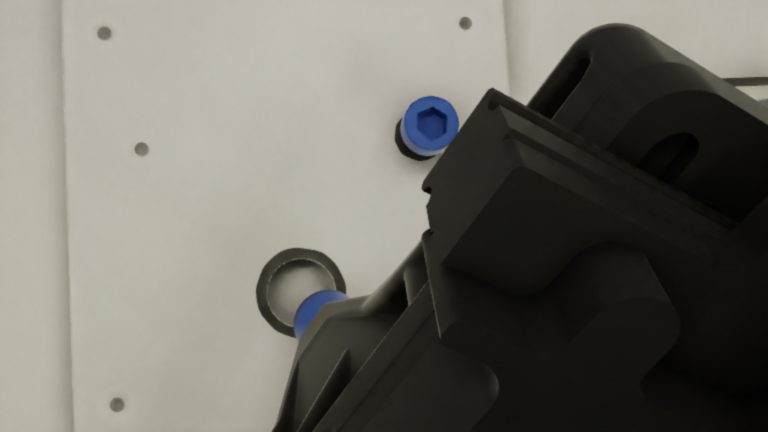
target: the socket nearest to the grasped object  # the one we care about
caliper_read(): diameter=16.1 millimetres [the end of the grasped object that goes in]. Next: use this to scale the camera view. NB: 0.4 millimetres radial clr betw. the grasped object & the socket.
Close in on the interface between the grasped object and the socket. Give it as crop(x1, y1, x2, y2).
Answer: crop(250, 240, 440, 430)
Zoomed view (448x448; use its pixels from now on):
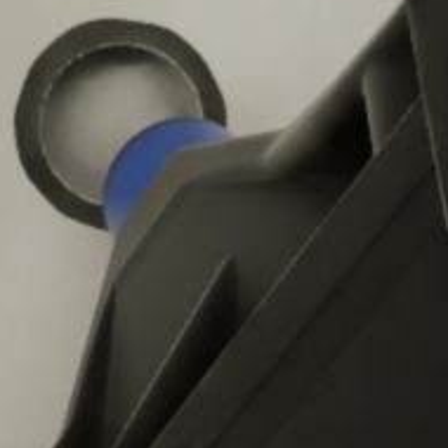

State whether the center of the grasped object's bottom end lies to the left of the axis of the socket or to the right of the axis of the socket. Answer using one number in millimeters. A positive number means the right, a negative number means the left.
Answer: 6

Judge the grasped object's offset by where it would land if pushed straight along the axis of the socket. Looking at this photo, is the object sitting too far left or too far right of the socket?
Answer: It's sitting too far right.

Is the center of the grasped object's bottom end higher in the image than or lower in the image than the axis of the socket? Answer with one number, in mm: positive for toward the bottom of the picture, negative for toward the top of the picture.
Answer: 7

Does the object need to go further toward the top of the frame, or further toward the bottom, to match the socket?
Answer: Further toward the top
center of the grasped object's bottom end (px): (180, 193)
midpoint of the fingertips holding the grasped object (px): (239, 222)
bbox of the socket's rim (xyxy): [38, 42, 204, 208]
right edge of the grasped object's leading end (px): (256, 189)
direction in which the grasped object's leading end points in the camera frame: [-0.30, -0.14, 0.94]

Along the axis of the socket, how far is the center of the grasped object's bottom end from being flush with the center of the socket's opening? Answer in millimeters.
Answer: Can't tell exactly when looking along the axis: about 0 to 20 mm. A side view would settle it.
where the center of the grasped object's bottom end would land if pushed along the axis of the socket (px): (178, 191)
